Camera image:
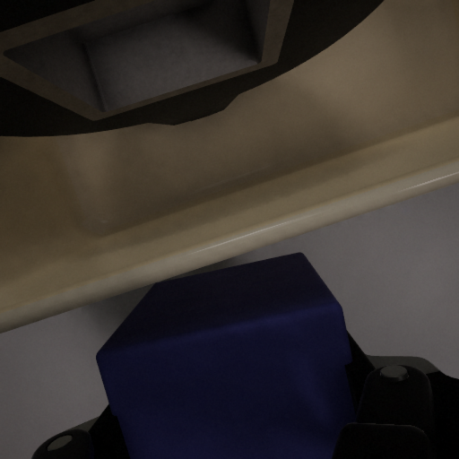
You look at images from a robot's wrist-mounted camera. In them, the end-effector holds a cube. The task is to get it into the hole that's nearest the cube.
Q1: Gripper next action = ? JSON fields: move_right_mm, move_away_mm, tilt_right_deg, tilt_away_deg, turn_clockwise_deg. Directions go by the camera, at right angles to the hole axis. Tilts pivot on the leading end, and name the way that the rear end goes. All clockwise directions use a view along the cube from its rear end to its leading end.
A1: {"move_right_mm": 3.5, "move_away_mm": -3.3, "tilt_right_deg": 3, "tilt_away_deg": -3, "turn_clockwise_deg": 1}
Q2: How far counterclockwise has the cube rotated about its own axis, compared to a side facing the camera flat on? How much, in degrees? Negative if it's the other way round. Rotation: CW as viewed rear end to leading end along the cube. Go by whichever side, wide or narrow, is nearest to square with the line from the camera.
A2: 8
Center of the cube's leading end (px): (222, 290)
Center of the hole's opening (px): (164, 59)
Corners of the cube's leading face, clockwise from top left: (153, 282), (303, 250), (342, 303), (91, 354)
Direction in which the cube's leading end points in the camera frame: [-0.22, -0.97, -0.13]
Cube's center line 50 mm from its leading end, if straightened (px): (266, 437)
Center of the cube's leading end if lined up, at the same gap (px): (233, 289)
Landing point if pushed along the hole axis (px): (154, 66)
